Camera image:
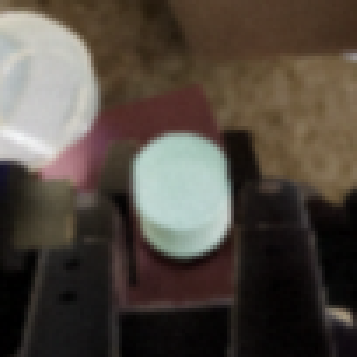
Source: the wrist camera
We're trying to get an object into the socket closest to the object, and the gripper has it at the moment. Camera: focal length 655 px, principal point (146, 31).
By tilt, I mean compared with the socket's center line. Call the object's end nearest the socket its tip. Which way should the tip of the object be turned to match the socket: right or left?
Left
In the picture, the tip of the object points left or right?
right
